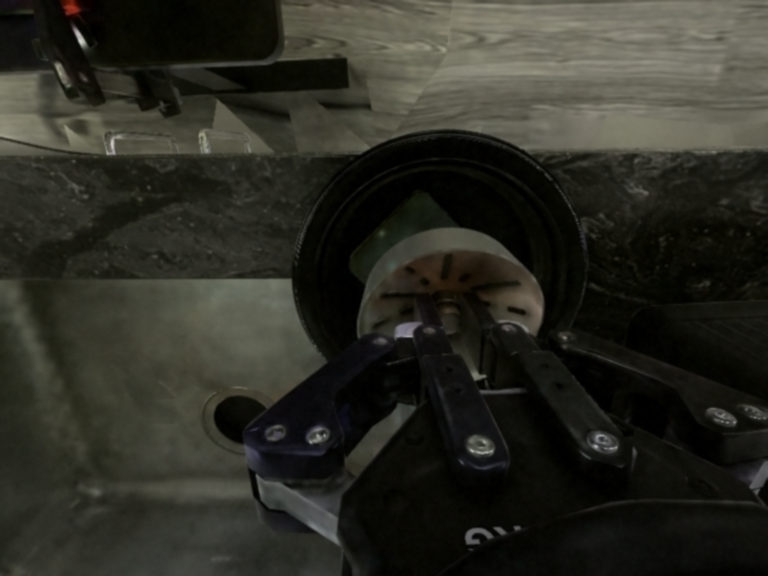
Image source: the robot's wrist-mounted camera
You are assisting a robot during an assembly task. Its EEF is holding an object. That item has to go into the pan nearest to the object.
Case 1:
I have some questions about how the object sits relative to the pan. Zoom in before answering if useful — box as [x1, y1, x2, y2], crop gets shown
[280, 60, 740, 520]
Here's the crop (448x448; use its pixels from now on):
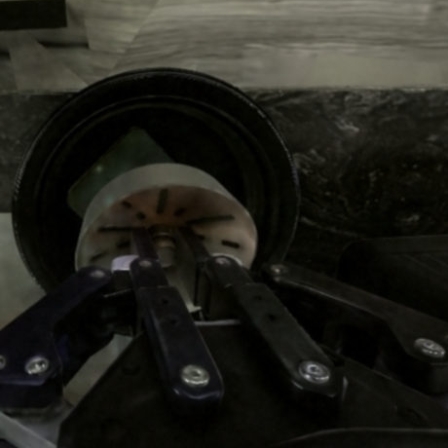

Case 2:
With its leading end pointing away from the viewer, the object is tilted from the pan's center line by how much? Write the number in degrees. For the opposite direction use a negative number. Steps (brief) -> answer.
If it were straight, the object would be seen about 24° from end-on
It's seen about 40° from end-on
Its tail end leans 40 - 24 = 16° away from the viewer, so its leading end points toward the viewer
Final answer: -16

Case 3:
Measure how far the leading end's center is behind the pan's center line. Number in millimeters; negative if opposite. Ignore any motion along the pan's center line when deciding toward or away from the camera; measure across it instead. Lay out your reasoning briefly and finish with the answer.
Leading end at x=157, y=230, pan at x=153, y=225
Gap along the axis ≈ 30.1 mm
Pushed straight in, it lands at x=150, y=211
Its miss has a component of 14.5 px toward the viewer
Scale that way ≈ 1.52 px/mm
Offset = 14.5 / 1.52 = 9.5 mm
Final answer: -9.5

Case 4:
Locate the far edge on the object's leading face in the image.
x=173, y=279

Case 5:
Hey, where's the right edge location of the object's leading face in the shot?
x=232, y=208

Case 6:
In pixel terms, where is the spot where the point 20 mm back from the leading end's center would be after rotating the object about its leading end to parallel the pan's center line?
x=162, y=246
